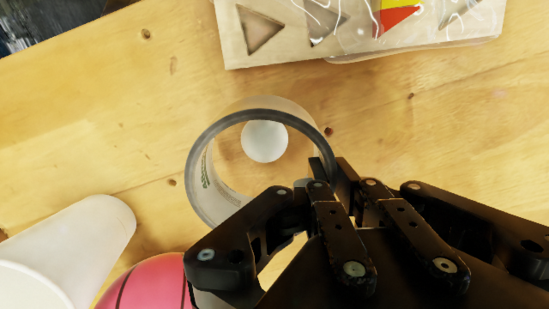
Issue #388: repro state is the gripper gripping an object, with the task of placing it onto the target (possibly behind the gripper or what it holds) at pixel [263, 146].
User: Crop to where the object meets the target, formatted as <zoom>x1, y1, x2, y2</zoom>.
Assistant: <zoom>160, 30, 370, 240</zoom>
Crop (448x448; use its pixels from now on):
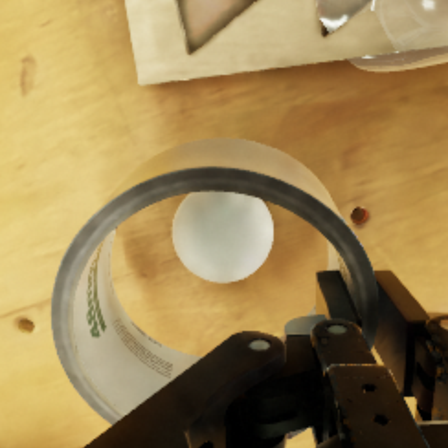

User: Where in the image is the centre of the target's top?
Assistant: (221, 247)

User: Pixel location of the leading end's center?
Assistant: (217, 262)

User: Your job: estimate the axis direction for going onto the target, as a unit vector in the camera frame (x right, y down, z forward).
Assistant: [-0.01, -0.33, 0.94]

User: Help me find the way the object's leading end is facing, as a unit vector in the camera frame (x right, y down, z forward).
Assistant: [0.00, -0.37, 0.93]

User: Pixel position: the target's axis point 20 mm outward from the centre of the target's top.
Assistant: (219, 265)

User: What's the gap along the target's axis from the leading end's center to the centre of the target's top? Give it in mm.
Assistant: 2.6 mm

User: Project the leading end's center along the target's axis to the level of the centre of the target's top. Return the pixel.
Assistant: (218, 260)

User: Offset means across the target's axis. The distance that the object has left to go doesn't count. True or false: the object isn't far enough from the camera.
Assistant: False

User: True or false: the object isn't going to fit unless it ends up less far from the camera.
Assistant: True

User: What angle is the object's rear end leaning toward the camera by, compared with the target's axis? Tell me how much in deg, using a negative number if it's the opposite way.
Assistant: -2.2

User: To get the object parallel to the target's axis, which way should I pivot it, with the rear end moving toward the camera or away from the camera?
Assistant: Toward
